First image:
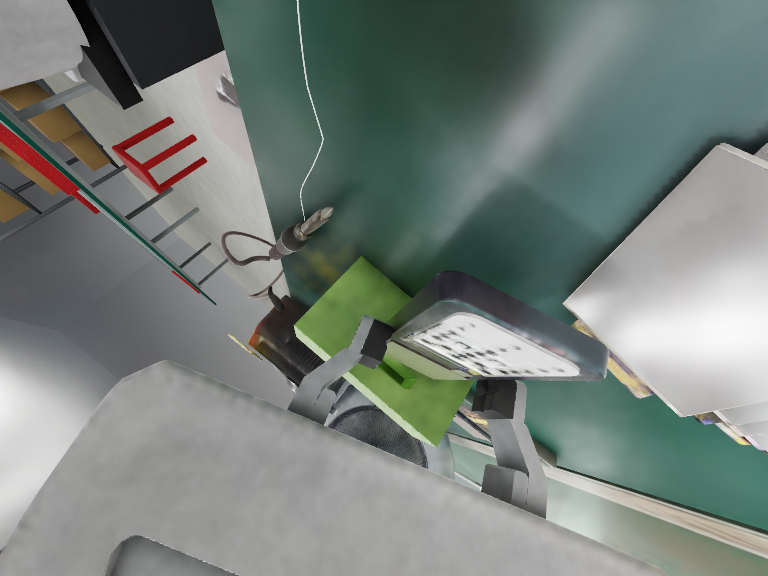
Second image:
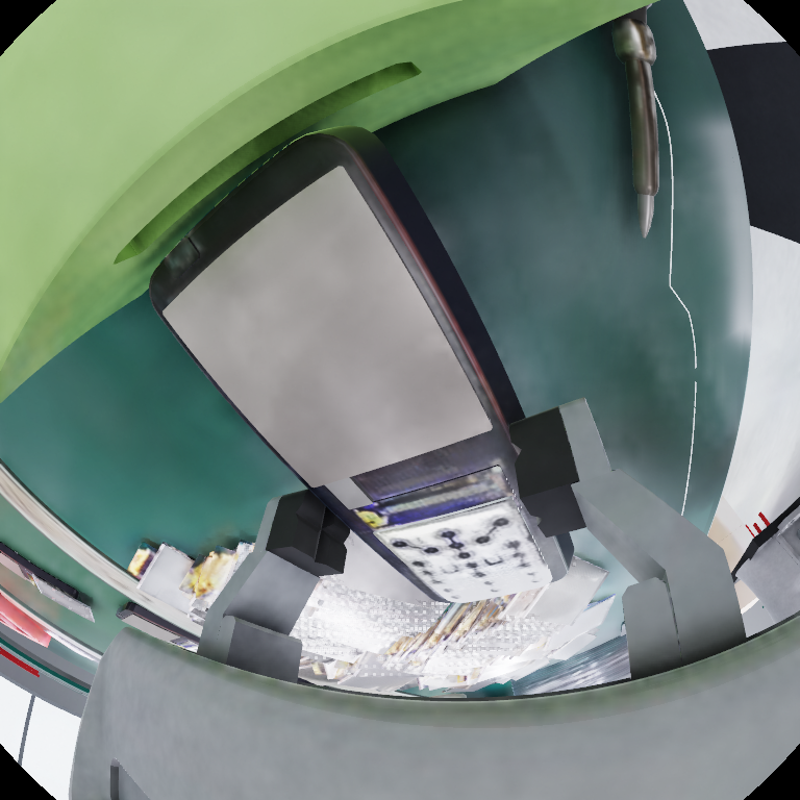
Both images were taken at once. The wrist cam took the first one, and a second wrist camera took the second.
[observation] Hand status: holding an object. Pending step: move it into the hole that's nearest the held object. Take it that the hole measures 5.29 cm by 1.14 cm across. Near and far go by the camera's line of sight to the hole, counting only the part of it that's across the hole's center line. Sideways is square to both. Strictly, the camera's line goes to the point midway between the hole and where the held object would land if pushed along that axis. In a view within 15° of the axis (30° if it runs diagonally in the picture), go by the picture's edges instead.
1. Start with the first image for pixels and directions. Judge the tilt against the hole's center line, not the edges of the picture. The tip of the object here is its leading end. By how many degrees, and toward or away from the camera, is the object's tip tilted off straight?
4 degrees, away from the camera.

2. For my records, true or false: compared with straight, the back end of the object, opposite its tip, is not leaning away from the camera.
True

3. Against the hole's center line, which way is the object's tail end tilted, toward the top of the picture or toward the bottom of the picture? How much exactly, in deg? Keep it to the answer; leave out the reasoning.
0 degrees

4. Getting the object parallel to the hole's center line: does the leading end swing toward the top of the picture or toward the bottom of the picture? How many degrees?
0 degrees

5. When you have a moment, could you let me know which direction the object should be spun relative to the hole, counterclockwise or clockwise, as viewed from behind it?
Clockwise

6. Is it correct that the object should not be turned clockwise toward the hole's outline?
No

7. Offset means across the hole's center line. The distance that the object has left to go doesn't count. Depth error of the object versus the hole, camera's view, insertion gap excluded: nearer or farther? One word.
farther

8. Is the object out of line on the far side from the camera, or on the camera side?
On the far side from the camera, 13.4 mm.

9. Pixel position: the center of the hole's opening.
(383, 359)

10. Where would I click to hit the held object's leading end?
(403, 357)

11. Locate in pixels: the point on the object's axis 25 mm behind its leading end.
(413, 354)

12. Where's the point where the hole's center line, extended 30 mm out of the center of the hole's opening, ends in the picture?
(395, 355)

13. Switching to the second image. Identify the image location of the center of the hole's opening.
(255, 149)

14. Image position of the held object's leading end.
(227, 200)

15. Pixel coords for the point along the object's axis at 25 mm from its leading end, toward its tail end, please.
(307, 317)

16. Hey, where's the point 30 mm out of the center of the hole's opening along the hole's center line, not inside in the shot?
(362, 319)

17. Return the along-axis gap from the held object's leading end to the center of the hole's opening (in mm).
2.2

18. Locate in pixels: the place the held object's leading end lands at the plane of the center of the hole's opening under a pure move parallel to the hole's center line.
(220, 190)

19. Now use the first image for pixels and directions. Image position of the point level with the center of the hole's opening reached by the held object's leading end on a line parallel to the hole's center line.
(402, 357)
